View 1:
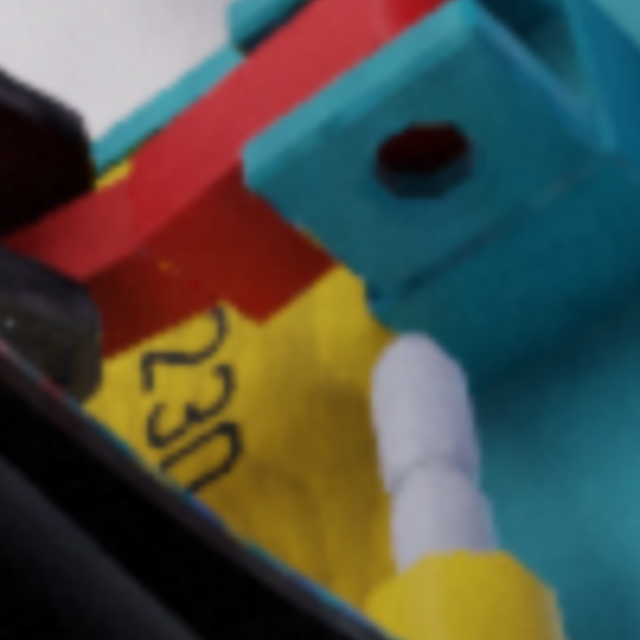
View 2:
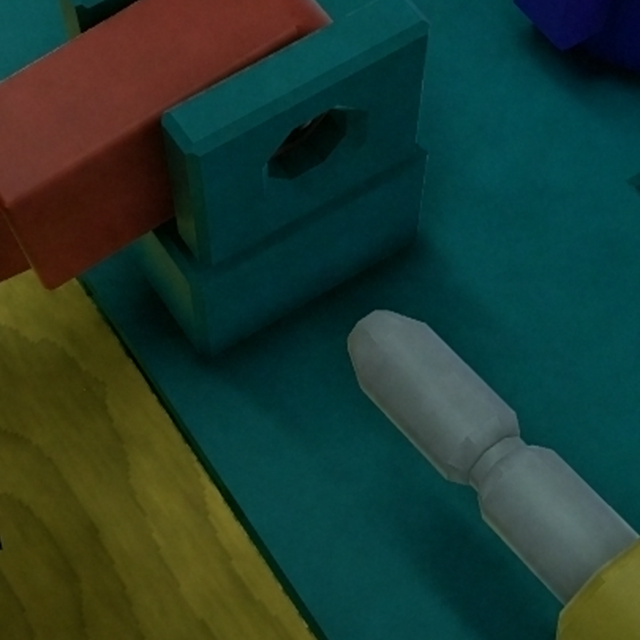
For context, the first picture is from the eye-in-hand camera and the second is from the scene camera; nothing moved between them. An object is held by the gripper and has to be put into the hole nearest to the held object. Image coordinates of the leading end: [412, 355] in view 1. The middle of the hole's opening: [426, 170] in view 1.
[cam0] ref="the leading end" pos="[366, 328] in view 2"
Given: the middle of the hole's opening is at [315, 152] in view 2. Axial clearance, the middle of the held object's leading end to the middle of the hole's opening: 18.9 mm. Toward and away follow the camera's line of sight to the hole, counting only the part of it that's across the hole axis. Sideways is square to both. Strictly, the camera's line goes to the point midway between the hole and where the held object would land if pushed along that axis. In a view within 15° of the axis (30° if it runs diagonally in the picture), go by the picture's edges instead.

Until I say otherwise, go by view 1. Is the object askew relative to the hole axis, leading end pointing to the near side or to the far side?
Far side

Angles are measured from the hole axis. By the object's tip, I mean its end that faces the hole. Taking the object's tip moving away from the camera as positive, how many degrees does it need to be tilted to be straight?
-9°

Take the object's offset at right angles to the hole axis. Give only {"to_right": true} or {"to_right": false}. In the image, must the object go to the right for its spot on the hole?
{"to_right": true}

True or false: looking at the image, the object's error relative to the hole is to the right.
False

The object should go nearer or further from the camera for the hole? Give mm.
Nearer, 4.7 mm.

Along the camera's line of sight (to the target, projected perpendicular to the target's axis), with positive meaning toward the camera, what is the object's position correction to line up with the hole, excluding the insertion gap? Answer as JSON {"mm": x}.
{"mm": 4.7}

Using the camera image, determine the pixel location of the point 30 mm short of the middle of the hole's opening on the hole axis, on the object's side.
[470, 404]

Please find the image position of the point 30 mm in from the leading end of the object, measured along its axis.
[451, 581]

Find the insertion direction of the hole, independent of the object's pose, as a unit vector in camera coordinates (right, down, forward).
[-0.12, -0.67, 0.73]

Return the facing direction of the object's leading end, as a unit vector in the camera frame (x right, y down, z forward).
[-0.11, -0.55, 0.83]

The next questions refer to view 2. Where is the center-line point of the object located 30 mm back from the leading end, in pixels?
[585, 554]

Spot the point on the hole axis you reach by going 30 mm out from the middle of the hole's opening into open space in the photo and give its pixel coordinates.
[489, 378]

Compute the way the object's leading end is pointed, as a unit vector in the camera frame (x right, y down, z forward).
[-0.56, -0.64, 0.52]

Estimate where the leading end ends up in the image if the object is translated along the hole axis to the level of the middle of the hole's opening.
[264, 190]

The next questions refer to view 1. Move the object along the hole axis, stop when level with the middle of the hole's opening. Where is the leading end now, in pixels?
[388, 213]
